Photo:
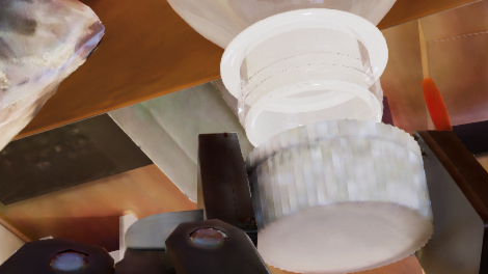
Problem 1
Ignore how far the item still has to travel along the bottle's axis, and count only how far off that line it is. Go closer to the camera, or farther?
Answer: Farther.
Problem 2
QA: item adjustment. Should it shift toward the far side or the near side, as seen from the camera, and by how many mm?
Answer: Far side, 5 mm
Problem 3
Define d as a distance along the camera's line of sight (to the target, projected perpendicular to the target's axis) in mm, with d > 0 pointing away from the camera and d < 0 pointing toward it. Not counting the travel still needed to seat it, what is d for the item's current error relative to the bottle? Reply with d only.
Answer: -5
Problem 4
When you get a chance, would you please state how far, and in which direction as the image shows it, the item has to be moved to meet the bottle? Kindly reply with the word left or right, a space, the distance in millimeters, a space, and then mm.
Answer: left 2 mm
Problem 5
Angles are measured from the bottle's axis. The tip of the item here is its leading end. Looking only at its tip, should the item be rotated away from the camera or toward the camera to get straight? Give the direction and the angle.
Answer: Away from the camera, 2°
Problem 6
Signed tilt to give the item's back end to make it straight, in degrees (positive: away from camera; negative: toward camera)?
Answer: -2°
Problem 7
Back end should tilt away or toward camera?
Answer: toward
